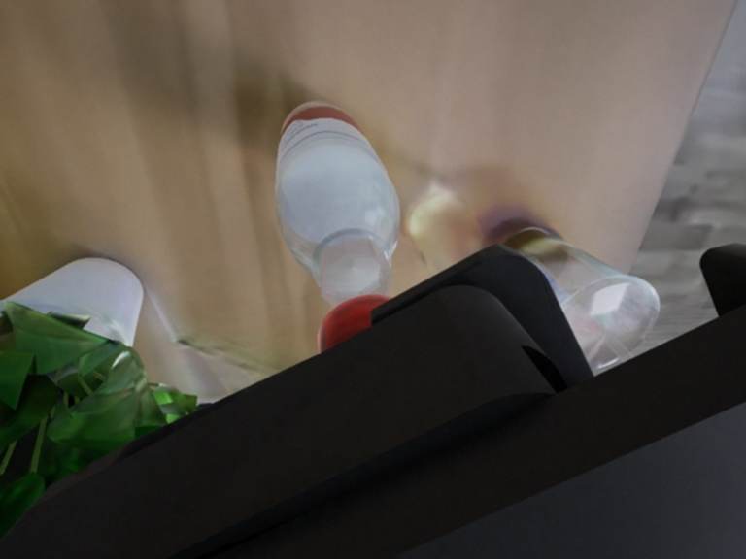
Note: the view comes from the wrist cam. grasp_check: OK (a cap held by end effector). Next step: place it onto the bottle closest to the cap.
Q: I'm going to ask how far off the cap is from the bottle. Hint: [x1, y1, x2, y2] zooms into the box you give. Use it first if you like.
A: [290, 190, 480, 380]
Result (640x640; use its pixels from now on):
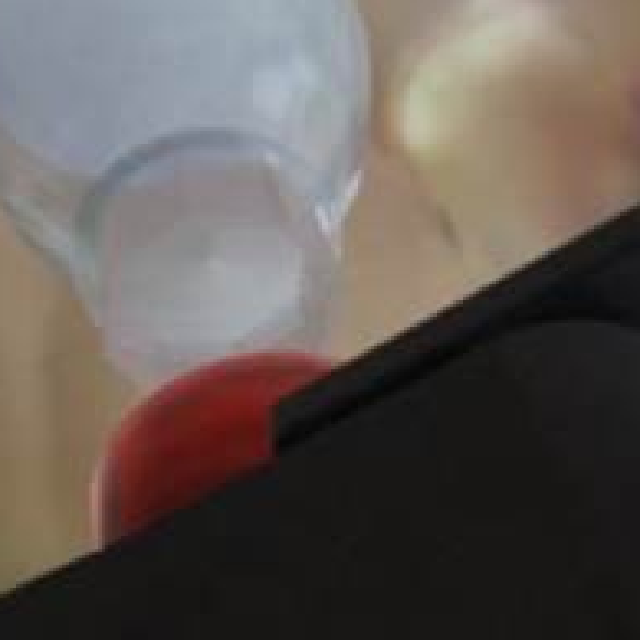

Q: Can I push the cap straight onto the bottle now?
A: Not yet. Shift the cap 2.1 mm to the near side. Then slide it straight on.

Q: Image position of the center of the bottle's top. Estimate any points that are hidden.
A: (224,319)

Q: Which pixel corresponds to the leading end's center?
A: (267,493)

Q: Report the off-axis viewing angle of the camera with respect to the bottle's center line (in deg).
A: 34

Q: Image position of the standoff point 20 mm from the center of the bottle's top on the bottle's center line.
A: (252,429)

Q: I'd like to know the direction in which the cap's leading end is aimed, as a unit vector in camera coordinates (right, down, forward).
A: [-0.16, -0.53, 0.84]

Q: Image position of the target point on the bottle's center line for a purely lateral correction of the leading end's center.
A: (265,476)

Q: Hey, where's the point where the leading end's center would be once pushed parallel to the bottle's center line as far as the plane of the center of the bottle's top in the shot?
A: (226,335)
